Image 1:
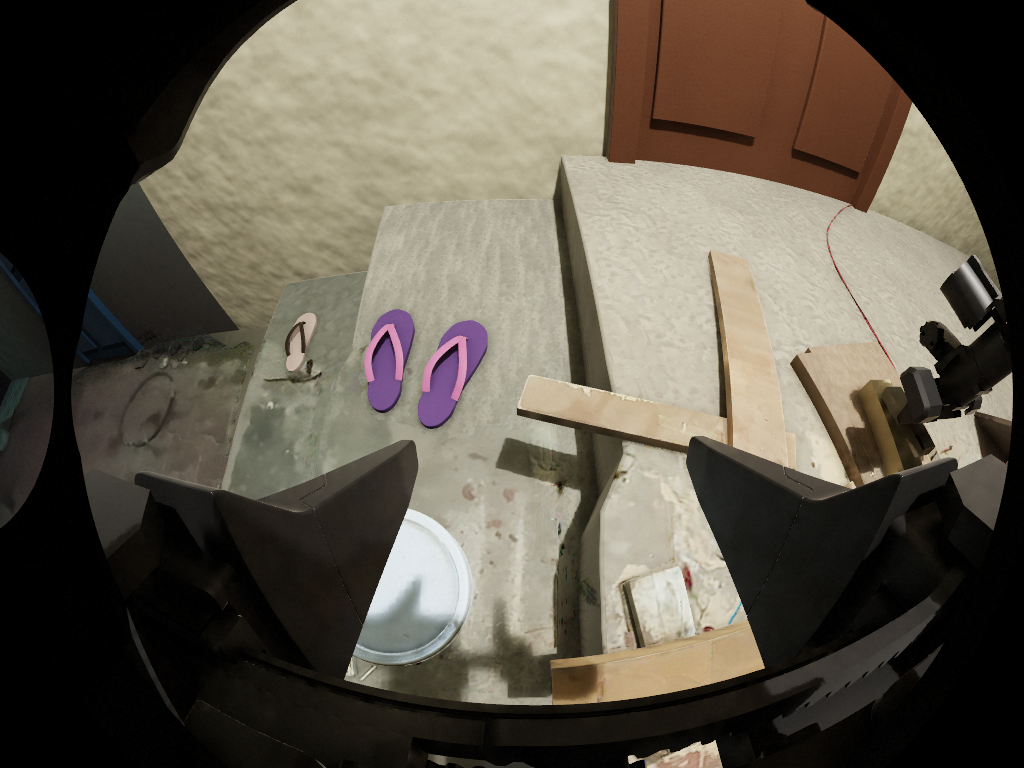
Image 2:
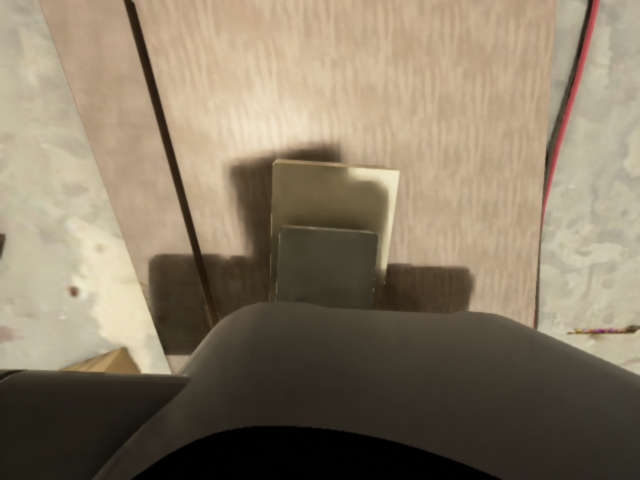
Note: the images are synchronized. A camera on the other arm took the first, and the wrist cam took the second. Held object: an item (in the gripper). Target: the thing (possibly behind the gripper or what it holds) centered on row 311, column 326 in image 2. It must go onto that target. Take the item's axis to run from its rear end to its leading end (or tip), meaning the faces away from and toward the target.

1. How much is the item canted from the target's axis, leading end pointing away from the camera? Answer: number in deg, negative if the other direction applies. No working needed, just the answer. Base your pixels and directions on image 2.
11
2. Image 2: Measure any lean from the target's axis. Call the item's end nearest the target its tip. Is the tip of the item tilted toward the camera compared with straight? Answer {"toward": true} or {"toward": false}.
{"toward": false}
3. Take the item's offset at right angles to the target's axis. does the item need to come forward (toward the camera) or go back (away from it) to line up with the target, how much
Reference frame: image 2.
forward, 6.3 mm
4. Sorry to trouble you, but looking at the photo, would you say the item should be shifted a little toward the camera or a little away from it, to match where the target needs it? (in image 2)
toward
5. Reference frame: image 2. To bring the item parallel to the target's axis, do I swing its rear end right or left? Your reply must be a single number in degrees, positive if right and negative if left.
-2
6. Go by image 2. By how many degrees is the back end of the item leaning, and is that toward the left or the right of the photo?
2°, toward the right.
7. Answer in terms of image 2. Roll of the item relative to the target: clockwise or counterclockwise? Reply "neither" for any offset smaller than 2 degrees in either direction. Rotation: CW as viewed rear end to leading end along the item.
neither
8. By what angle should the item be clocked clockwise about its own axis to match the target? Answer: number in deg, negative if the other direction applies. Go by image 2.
-1
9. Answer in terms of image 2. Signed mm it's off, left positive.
6.9 mm
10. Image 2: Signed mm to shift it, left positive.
-6.9 mm
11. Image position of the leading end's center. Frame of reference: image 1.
(904, 424)
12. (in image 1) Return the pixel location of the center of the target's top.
(898, 423)
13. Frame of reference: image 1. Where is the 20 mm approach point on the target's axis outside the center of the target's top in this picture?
(907, 416)
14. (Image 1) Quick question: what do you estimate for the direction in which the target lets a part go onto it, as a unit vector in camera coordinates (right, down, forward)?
[0.06, 0.54, 0.84]
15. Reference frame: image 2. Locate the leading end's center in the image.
(317, 339)
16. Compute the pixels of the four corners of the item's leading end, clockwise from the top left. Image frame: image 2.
(281, 224), (369, 230), (350, 444), (267, 444)
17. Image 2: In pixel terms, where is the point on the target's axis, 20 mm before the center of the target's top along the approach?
(330, 333)
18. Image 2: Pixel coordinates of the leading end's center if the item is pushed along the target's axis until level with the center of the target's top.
(315, 324)
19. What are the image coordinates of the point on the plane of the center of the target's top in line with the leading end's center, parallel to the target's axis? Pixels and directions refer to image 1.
(898, 428)
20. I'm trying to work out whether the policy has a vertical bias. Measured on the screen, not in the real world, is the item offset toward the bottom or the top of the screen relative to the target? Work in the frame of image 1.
Bottom
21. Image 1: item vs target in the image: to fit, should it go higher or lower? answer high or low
high
